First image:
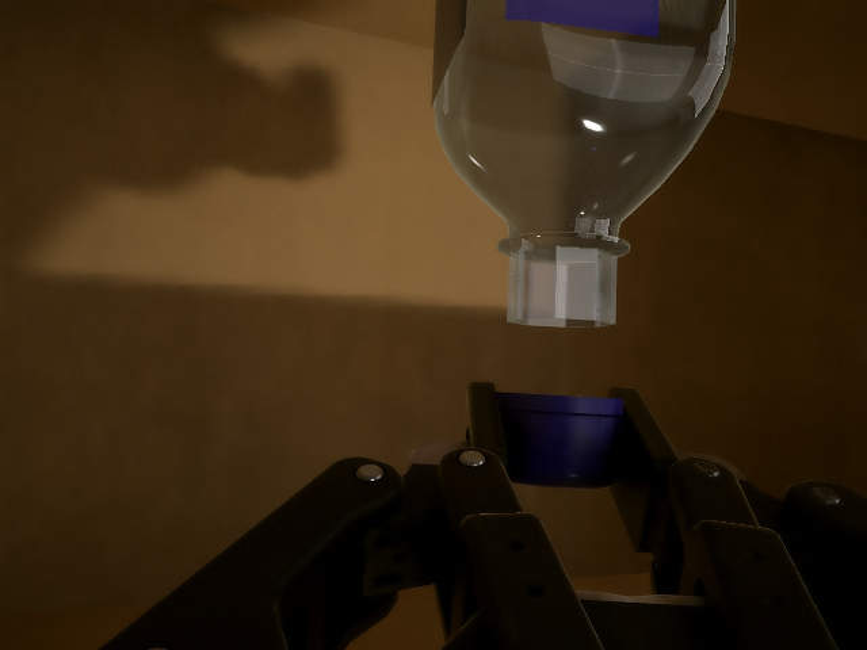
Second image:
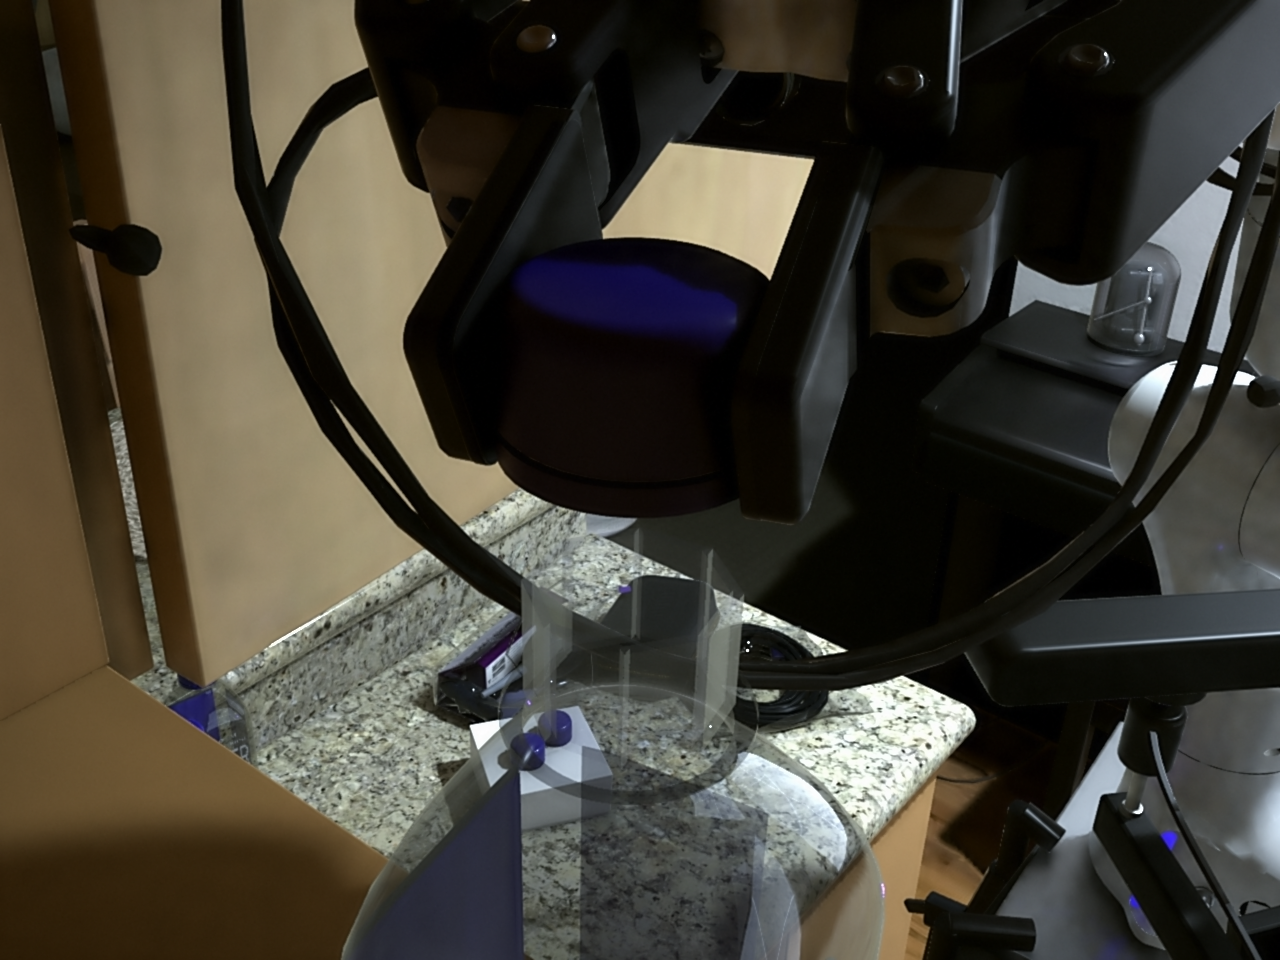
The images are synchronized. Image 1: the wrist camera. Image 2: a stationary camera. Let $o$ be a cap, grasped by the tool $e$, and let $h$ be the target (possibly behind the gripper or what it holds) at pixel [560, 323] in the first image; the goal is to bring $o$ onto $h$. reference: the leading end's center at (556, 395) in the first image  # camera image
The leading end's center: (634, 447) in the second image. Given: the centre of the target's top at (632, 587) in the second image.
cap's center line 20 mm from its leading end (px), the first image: (552, 481)
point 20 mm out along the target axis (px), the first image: (557, 406)
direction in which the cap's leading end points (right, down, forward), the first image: [0.06, -0.99, 0.09]
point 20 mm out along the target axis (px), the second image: (636, 434)
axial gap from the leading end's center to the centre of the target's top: 17.3 mm
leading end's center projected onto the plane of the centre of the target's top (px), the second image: (630, 576)
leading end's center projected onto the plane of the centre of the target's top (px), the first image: (558, 322)
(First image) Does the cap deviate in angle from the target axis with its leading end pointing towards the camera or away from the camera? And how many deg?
away, 1°
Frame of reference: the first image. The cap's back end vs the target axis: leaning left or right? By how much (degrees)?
left, 1°
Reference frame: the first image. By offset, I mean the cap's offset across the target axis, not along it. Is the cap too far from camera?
No
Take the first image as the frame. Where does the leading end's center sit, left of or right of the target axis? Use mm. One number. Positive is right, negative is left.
-0.5
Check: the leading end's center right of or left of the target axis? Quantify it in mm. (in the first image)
left, 0.5 mm
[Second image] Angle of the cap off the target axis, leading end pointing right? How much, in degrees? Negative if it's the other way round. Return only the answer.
0
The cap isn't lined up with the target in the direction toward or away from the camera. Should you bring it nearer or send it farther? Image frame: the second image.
Nearer
